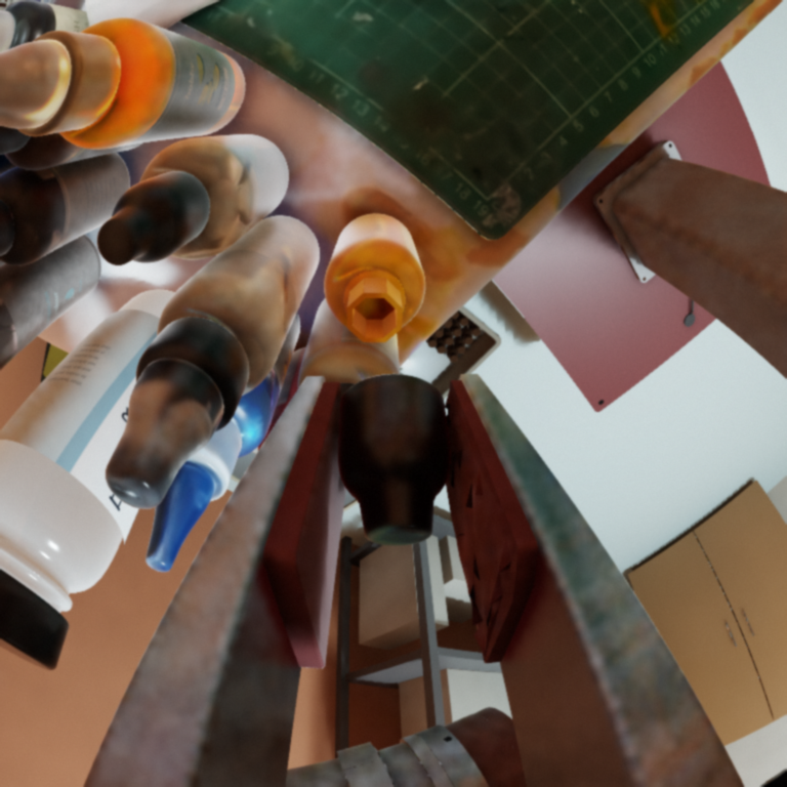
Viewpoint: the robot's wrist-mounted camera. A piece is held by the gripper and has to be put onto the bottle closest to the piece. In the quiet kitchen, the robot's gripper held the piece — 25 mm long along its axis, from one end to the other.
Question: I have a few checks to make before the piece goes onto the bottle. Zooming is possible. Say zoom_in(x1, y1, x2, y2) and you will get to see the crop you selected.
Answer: zoom_in(200, 260, 550, 610)
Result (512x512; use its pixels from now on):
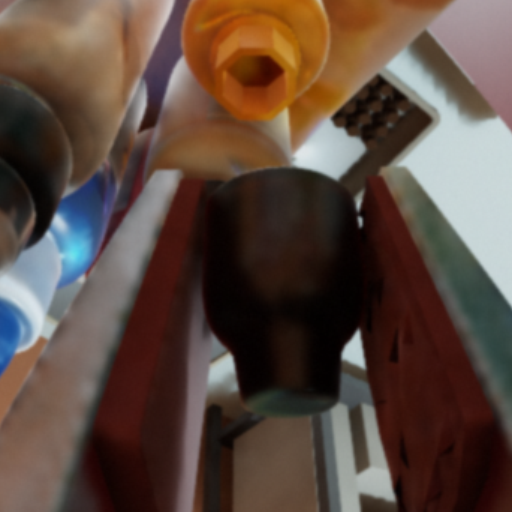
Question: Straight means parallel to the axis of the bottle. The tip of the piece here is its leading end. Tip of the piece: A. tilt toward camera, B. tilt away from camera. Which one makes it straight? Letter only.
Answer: B
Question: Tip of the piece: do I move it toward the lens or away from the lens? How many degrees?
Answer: Away from the lens, 15°
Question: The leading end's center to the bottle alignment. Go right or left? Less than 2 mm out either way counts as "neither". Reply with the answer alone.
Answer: left
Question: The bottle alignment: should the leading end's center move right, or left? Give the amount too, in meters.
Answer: 0.0032 m left
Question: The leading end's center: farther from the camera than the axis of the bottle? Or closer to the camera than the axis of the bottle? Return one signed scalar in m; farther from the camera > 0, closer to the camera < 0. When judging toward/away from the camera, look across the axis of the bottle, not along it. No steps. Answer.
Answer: 0.0014
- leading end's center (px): [280, 215]
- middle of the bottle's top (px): [255, 85]
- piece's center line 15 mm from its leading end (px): [284, 323]
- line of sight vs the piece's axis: 54°
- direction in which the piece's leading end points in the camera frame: [-0.03, -0.79, 0.62]
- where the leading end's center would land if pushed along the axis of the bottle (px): [273, 92]
